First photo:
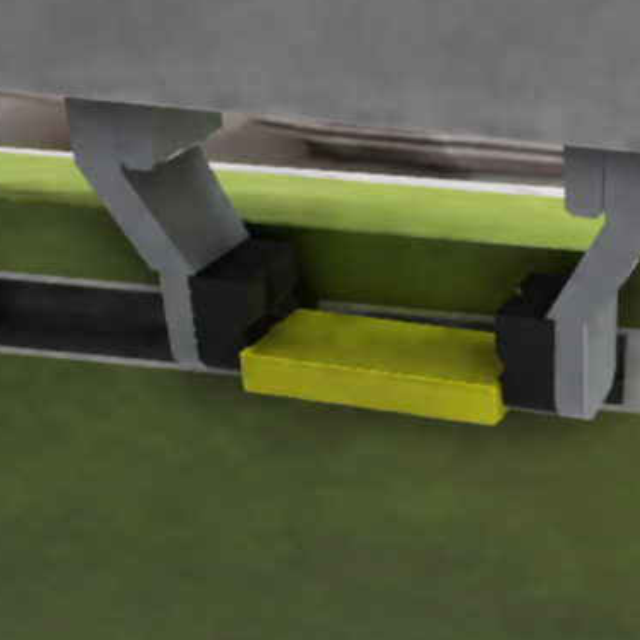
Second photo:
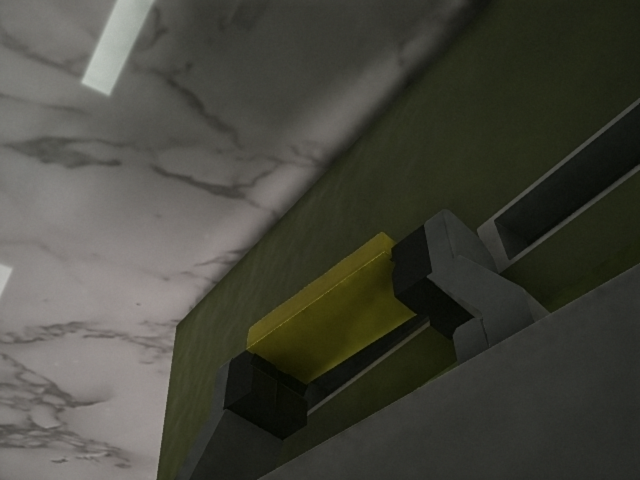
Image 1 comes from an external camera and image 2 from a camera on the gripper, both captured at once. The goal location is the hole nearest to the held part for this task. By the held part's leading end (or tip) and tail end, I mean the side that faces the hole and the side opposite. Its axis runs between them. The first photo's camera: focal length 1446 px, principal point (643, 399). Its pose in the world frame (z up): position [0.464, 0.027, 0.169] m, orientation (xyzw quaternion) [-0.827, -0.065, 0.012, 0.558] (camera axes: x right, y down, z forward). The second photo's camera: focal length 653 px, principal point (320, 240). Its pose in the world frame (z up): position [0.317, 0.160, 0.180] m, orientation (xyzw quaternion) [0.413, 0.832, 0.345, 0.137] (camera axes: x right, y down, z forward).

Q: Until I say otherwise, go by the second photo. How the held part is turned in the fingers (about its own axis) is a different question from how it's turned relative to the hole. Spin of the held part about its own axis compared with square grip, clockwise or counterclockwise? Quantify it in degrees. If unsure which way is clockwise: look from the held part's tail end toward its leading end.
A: 0°

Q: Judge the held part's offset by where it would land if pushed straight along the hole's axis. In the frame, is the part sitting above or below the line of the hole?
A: Above

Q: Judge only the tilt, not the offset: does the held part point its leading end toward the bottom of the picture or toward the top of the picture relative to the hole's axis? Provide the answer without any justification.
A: down

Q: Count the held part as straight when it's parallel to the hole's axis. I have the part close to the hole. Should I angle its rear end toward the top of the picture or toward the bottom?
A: Bottom

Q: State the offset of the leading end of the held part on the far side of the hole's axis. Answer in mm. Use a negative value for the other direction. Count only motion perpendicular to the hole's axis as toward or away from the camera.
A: -10.2

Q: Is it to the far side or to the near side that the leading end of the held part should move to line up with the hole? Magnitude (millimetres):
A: 10.2 mm to the far side

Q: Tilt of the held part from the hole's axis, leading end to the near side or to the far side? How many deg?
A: 1° to the far side

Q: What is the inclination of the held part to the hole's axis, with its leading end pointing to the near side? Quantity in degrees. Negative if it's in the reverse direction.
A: -1
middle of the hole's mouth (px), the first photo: (483, 357)
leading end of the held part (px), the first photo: (413, 341)
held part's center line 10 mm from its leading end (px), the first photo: (389, 365)
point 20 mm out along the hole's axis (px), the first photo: (455, 400)
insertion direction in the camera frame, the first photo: [0.12, -0.37, 0.92]
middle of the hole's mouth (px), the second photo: (356, 351)
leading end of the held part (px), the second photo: (368, 334)
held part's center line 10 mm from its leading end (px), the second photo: (339, 313)
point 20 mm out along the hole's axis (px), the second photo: (293, 323)
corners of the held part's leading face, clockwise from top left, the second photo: (304, 364), (438, 277), (442, 298), (304, 386)
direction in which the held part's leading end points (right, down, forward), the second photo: [0.70, 0.54, 0.46]
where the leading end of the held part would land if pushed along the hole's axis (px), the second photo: (387, 343)
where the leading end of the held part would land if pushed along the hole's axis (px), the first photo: (422, 329)

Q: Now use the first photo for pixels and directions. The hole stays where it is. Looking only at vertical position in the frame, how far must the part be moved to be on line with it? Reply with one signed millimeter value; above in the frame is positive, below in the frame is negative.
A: -4.6 mm
